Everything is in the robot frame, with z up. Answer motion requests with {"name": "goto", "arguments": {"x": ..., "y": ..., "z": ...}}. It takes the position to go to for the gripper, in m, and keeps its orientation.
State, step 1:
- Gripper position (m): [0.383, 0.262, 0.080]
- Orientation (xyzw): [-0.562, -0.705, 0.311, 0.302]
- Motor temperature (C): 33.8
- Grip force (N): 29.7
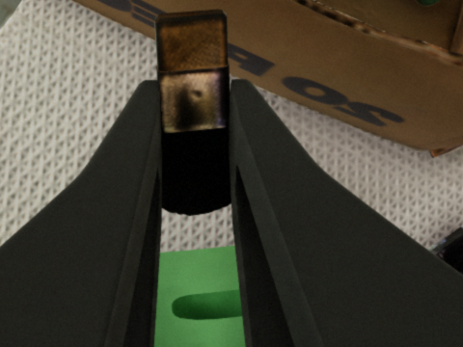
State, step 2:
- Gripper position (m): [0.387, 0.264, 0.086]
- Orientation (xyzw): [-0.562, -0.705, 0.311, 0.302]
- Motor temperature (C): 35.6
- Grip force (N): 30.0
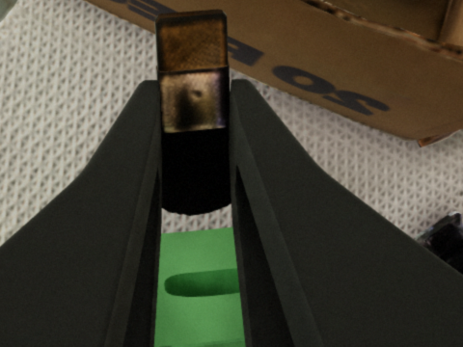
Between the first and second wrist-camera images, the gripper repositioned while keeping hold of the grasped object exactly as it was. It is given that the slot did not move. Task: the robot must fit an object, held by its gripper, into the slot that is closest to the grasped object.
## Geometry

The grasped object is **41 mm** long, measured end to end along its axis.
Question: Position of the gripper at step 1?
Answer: [0.383, 0.262, 0.080]
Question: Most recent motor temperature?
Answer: 35.6 C
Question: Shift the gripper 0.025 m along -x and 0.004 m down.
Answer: {"name": "goto", "arguments": {"x": 0.362, "y": 0.264, "z": 0.082}}
